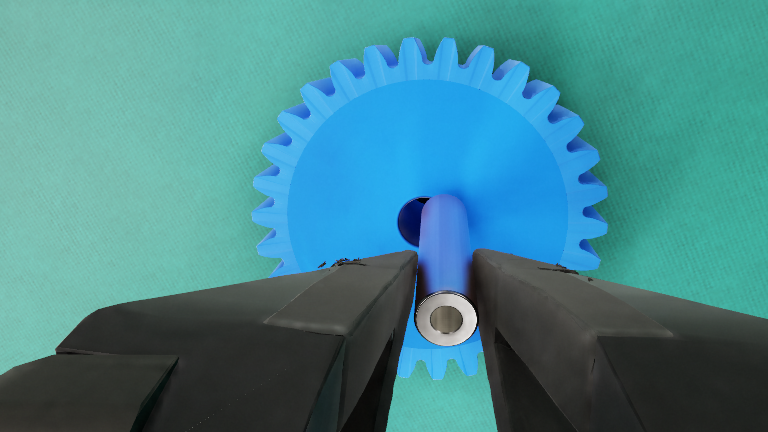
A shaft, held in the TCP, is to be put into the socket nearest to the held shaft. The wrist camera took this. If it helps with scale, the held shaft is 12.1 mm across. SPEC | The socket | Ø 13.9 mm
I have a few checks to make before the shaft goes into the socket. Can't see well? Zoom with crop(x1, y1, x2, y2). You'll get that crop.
crop(380, 150, 530, 300)
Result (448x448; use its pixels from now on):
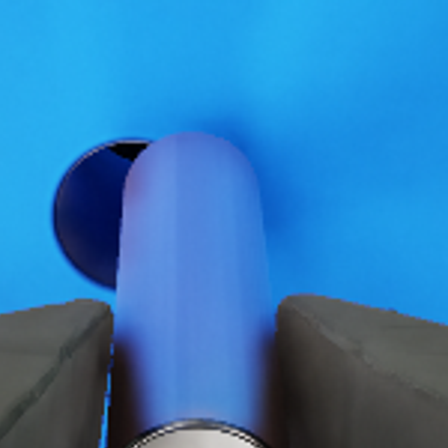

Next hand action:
Swing the shaft's rear end 6° toward the camera, pivoting on its leading end. Shift the shaft 5 mm left and 3 mm away from the camera. Then push it straight in.

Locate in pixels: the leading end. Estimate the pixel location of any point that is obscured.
(191, 193)

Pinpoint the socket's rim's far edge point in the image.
(126, 289)

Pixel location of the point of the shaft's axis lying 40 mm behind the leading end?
(195, 405)

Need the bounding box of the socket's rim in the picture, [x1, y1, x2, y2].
[56, 143, 208, 289]

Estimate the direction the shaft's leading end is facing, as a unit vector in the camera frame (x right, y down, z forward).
[0.09, -0.37, 0.93]

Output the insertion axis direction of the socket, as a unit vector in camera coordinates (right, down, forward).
[0.11, -0.27, 0.96]

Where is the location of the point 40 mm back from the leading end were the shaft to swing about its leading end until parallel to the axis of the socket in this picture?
(186, 351)

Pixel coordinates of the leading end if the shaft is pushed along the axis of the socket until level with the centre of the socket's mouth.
(191, 188)
